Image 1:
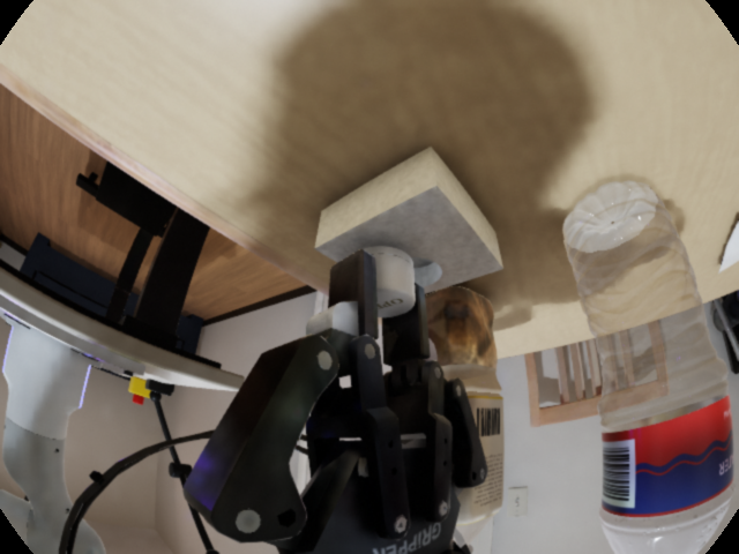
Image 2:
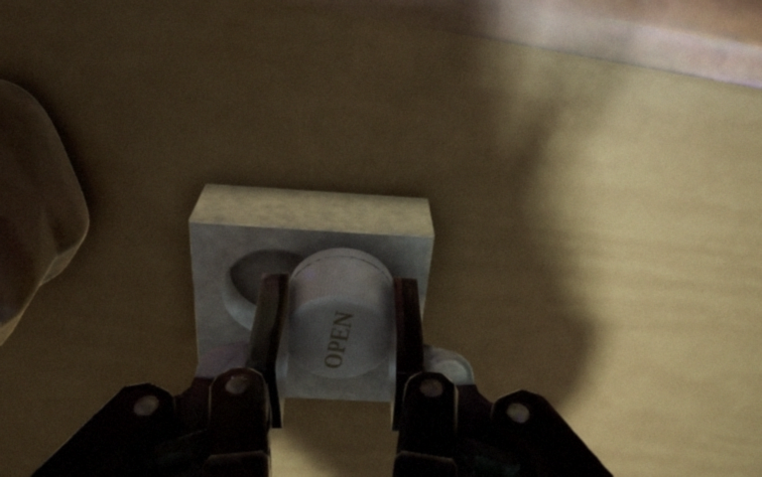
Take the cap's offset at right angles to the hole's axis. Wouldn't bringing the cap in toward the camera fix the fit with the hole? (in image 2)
No

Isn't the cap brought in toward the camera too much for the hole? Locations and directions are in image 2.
Yes

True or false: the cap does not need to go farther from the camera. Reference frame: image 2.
False

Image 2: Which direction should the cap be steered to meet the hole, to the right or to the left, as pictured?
It should be steered to the left.

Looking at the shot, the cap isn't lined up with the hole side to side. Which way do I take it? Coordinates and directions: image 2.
Left

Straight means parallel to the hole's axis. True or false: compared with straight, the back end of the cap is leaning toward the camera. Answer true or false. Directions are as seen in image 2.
false

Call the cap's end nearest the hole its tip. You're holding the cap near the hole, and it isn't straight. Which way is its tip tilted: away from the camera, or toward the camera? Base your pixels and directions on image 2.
toward
